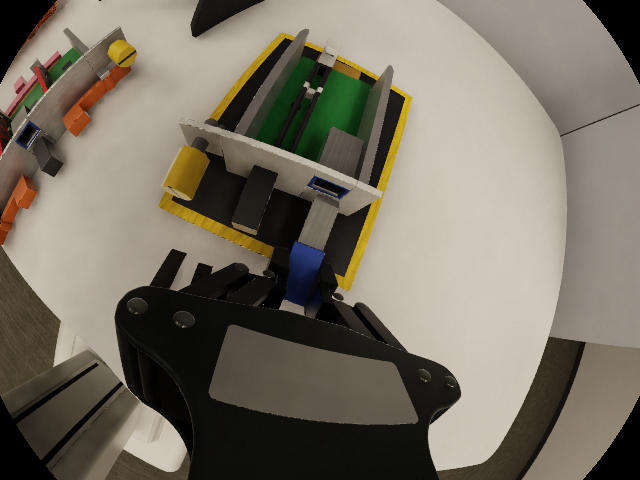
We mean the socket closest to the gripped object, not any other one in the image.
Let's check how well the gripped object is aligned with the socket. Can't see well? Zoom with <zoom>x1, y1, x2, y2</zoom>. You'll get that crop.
<zoom>260, 160, 400, 300</zoom>
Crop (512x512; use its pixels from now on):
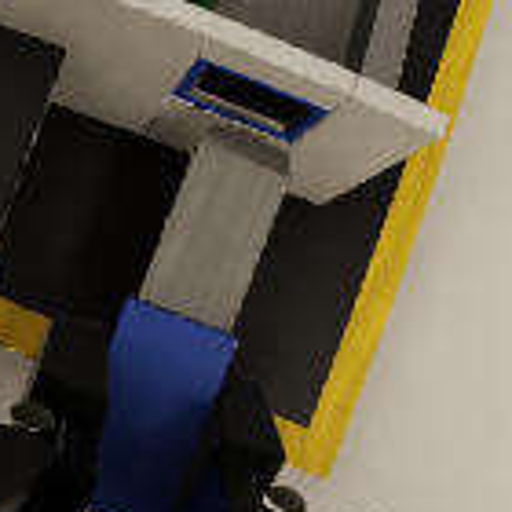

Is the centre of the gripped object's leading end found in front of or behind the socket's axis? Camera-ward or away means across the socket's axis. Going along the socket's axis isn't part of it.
behind

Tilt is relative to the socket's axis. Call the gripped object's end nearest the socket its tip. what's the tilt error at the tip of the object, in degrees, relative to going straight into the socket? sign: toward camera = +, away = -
+12°

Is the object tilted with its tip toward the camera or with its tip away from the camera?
It's tilted 12° with its tip toward the camera.

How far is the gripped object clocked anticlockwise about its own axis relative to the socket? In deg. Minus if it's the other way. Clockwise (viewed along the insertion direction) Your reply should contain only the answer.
8

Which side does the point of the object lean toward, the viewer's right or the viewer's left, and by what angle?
The viewer's right, 4°

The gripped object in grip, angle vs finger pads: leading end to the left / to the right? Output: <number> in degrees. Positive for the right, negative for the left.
0
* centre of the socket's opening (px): (247, 103)
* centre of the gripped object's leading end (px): (249, 141)
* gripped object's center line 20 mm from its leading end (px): (191, 291)
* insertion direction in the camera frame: [0.29, -0.94, 0.20]
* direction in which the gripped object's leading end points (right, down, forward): [0.36, -0.93, -0.01]
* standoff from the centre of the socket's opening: 4 mm
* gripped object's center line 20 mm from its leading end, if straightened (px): (202, 292)
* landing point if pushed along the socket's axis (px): (257, 116)
